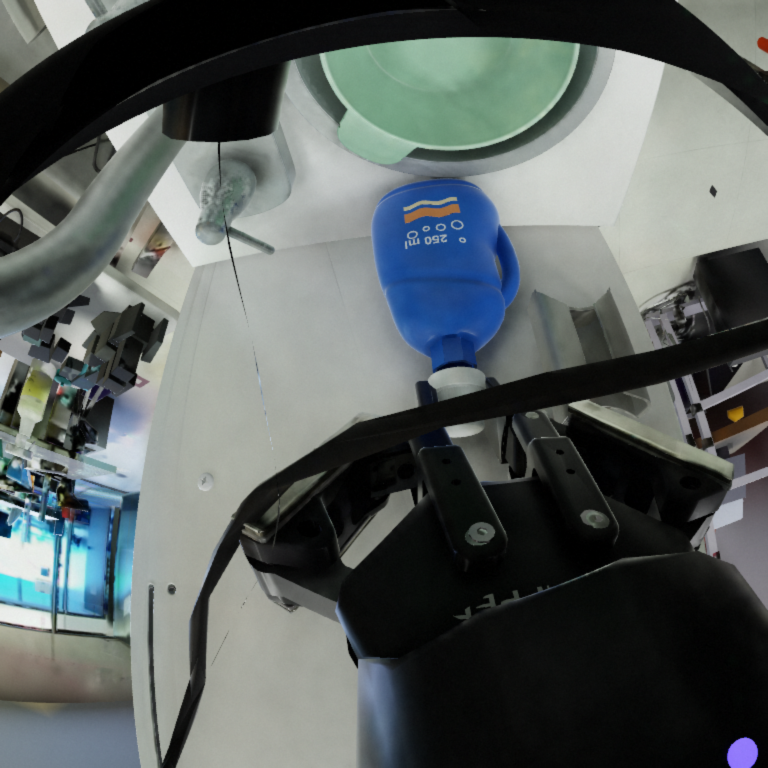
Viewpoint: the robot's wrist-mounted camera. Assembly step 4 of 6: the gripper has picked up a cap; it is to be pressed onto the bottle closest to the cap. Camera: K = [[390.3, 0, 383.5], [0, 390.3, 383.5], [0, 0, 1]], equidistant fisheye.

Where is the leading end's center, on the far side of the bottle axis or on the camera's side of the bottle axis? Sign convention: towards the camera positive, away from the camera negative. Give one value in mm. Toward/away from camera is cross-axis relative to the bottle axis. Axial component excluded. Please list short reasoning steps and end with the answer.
Leading end at [456, 378], bottle at [455, 371]
Gap along the axis ≈ 1.5 mm
Pushed straight on, it lands at [455, 375]
Its miss has a component of 4.3 px away from the camera
Scale that way ≈ 1.09 px/mm
Offset = 4.3 / 1.09 = 3.9 mm
Answer: -3.9
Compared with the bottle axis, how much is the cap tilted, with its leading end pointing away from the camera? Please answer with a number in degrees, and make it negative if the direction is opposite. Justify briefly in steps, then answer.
If it were straight, the cap would be seen about 63° from end-on
It's seen about 66° from end-on
Its tail end leans 66 - 63 = 3° away from the camera, so its leading end points towards the camera
Answer: -3
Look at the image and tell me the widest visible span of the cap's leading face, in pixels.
58
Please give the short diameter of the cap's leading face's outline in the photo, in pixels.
24
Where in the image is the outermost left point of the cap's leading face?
[427, 382]
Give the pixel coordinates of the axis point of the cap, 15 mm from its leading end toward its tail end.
[460, 411]
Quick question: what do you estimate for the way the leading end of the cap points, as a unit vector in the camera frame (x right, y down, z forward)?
[-0.03, -0.91, 0.41]
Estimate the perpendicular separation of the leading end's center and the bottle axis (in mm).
4.0
